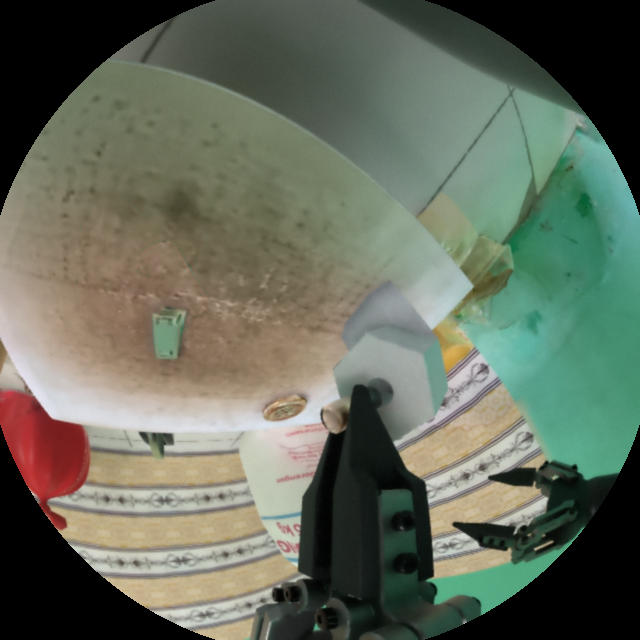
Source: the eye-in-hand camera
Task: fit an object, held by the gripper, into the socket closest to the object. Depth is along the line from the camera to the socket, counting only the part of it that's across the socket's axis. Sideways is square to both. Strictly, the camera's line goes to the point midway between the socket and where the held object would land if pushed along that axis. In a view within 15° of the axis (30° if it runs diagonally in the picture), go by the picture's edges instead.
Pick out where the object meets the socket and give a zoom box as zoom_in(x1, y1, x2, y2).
zoom_in(300, 350, 420, 470)
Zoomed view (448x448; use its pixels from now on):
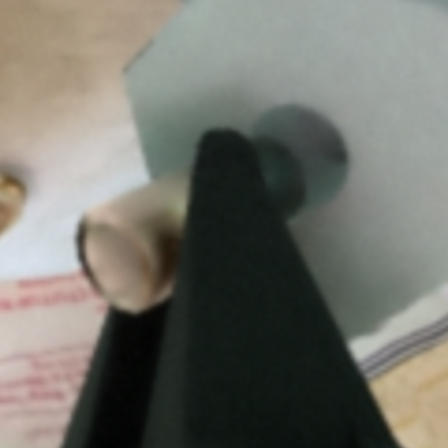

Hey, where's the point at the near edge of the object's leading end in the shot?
(297, 155)

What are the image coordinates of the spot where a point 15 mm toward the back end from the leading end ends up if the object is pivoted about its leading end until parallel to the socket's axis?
(183, 245)

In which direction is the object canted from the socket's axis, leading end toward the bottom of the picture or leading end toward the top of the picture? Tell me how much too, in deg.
7° down

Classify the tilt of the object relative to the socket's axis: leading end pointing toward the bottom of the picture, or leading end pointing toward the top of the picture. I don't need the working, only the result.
down

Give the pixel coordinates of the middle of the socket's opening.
(297, 157)

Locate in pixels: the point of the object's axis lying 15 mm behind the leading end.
(159, 237)

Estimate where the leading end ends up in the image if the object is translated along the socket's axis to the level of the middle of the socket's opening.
(295, 158)

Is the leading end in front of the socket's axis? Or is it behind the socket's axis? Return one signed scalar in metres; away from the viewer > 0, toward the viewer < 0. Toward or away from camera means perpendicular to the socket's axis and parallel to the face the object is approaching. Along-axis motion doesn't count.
0.0003

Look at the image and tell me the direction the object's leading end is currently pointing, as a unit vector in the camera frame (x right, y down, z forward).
[0.76, -0.10, 0.64]

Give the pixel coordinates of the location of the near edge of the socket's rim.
(334, 125)

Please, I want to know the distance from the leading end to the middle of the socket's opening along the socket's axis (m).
0.0059

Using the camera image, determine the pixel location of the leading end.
(268, 179)

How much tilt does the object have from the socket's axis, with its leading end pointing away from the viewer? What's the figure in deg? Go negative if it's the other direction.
-7

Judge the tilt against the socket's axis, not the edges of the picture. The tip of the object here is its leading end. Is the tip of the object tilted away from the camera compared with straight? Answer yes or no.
no

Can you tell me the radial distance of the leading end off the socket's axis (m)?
0.0003
